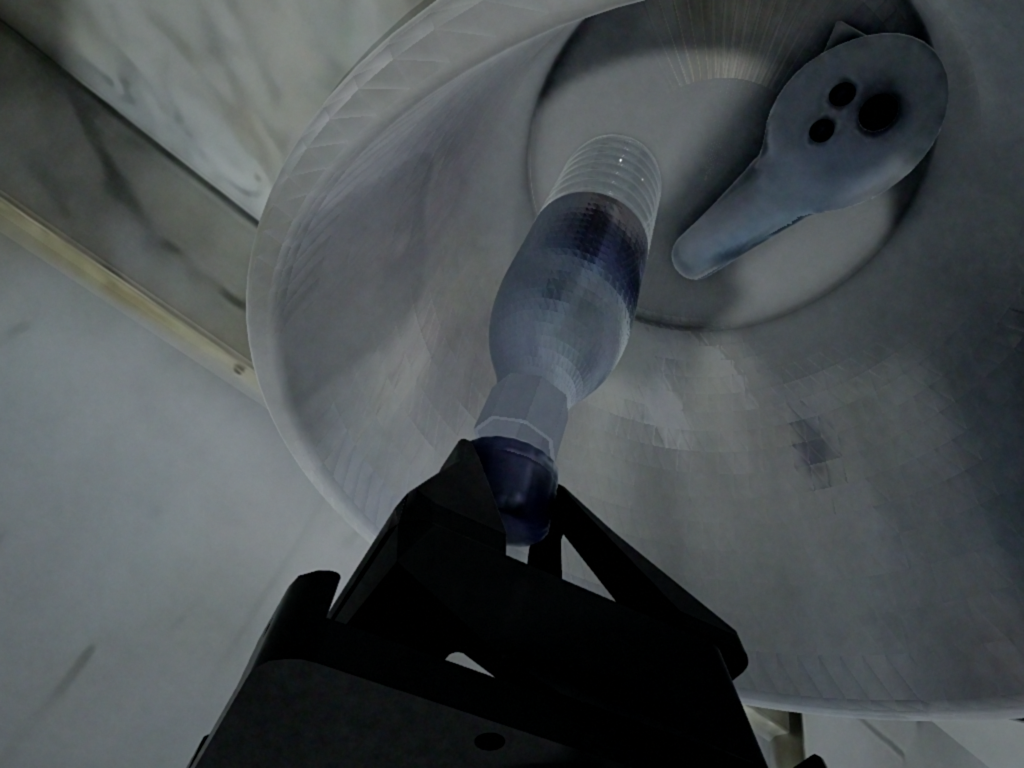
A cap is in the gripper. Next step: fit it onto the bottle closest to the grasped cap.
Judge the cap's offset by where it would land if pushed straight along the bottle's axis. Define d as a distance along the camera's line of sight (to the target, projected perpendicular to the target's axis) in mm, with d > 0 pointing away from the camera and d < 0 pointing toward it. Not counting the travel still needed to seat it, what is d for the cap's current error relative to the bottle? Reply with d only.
5.4
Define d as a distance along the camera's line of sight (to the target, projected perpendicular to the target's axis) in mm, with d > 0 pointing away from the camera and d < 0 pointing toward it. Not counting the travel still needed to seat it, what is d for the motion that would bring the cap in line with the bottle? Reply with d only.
-5.4
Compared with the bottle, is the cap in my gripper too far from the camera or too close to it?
It's too far from the camera.
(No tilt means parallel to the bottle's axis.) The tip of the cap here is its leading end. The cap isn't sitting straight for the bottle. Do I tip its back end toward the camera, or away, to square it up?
Toward
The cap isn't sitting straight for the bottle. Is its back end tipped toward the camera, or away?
Away
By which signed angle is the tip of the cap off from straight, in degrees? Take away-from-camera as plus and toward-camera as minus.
-3.9°
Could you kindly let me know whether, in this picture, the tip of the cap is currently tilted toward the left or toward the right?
The tip is tilted toward the left.
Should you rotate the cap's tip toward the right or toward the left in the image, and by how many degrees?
Toward the right, 5.0°
